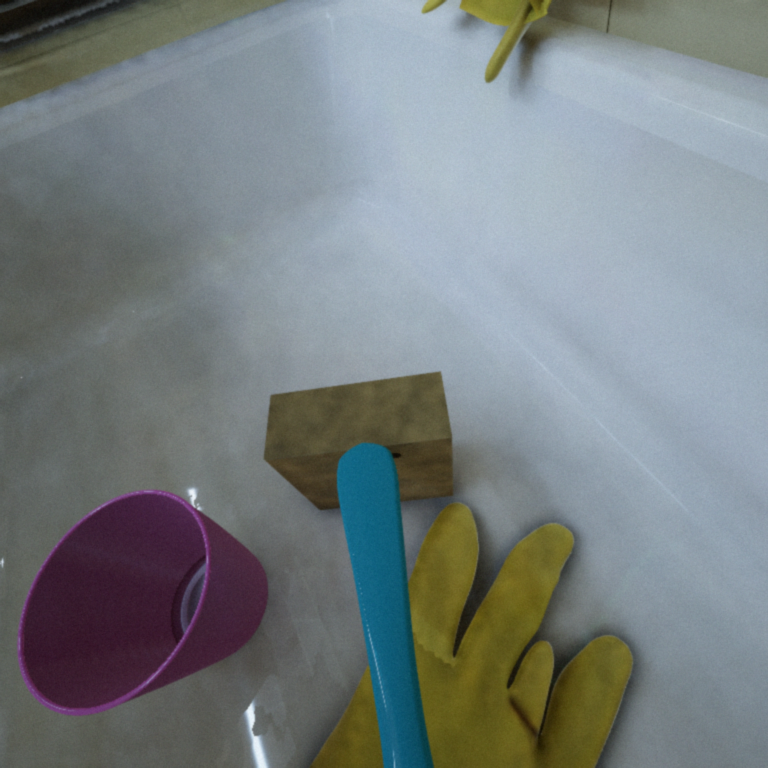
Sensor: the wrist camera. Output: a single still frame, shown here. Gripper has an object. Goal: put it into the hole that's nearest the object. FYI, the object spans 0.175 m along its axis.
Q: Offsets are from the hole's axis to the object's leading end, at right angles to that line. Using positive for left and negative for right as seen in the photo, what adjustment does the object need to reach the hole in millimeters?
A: -5 mm
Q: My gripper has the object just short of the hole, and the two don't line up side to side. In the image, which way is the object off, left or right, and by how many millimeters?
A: Left, 5 mm
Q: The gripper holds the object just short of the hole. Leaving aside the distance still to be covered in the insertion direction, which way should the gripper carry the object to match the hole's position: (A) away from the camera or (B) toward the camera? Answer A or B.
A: A
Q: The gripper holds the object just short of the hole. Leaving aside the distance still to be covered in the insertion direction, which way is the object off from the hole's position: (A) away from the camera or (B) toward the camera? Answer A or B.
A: B
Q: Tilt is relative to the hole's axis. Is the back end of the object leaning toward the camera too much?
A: Yes
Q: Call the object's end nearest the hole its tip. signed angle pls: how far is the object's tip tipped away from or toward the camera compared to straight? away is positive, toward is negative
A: +13°
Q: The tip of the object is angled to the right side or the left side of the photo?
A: It is angled to the left side.
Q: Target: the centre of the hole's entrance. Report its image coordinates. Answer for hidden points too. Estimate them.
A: x=374, y=457
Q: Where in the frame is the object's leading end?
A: x=362, y=446
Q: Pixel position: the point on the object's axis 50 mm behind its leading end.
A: x=380, y=570
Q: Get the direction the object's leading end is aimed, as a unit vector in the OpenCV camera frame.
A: [-0.15, -0.68, 0.72]
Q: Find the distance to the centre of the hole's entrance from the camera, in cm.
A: 18.0 cm
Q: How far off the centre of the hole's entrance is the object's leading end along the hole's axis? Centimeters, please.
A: 0.2 cm
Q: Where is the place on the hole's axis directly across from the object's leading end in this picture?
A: x=374, y=461
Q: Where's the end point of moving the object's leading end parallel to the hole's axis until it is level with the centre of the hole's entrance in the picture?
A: x=362, y=442
